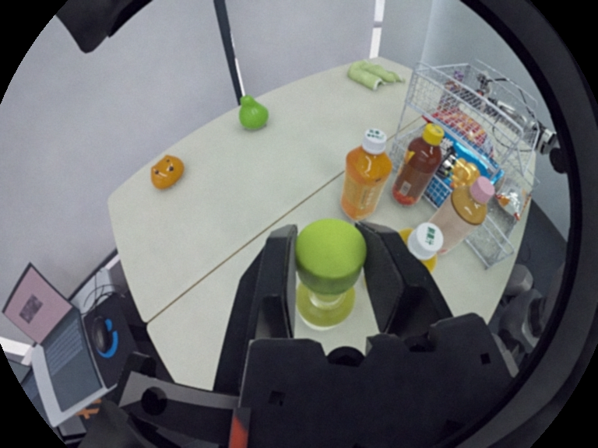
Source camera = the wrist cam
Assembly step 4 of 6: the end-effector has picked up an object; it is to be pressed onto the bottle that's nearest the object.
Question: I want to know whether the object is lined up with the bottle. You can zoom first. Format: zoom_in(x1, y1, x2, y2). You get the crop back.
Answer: zoom_in(270, 220, 400, 350)
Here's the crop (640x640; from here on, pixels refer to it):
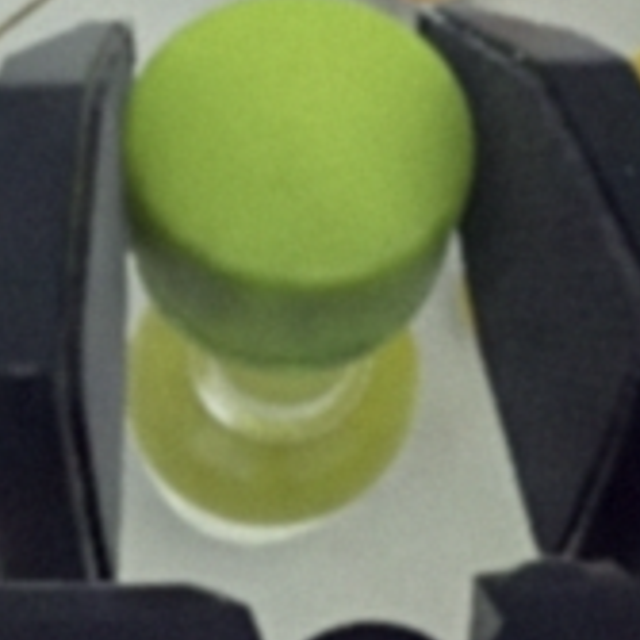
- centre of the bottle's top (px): (286, 331)
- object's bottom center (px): (287, 230)
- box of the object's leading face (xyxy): [130, 102, 442, 375]
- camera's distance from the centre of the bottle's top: 17.3 cm
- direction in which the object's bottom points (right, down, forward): [0.06, 0.63, 0.77]
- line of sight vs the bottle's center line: 13°

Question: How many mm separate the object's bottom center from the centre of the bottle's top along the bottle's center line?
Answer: Unclear when looking along the axis: about 64 to 82 mm. A look from the side would settle it.
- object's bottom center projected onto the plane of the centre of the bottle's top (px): (259, 368)

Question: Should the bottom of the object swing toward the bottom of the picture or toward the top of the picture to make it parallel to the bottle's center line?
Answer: up

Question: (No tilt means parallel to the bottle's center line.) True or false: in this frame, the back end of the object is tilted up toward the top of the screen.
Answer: True

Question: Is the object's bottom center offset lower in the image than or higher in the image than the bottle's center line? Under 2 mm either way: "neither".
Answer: lower

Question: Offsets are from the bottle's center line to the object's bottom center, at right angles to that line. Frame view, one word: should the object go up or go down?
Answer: up

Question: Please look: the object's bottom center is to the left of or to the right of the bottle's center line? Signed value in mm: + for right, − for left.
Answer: -4.4
